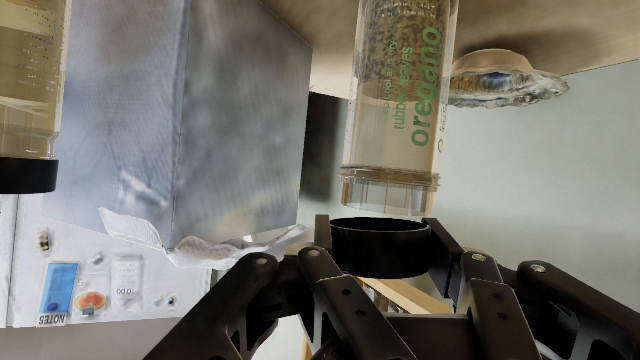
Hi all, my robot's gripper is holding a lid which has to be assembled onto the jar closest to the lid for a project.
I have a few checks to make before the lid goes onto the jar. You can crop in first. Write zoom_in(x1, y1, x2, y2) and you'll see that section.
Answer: zoom_in(260, 130, 470, 340)
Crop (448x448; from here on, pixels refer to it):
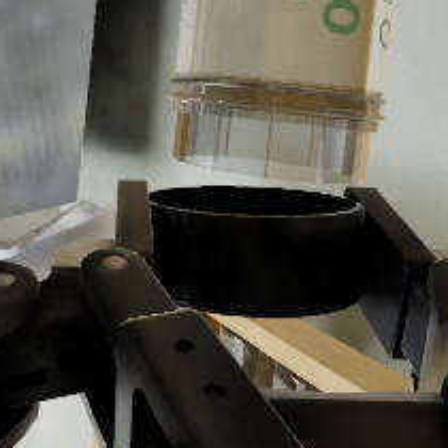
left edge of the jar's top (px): [172, 157]
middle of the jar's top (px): [266, 168]
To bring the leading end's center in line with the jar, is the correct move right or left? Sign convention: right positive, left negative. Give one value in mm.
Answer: 3.2
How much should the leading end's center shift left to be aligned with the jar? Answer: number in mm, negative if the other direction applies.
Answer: -3.2
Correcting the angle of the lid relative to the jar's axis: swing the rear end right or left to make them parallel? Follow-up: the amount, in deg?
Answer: left, 5°
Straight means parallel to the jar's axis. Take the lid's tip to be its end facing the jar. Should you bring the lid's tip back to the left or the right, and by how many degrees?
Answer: The right, 5°
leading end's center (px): [248, 198]
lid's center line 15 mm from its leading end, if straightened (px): [241, 264]
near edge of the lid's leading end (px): [245, 216]
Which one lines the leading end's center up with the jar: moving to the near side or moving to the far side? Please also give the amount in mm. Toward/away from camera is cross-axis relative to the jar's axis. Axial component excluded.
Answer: Can't tell exactly from this view: probably between 2.0 mm to the near side and 21.0 mm to the far side. A closer look or another angle would help.
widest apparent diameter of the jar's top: 193 px
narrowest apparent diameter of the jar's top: 17 px
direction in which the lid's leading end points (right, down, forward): [0.01, -1.00, -0.01]
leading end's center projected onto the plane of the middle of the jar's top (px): [251, 168]
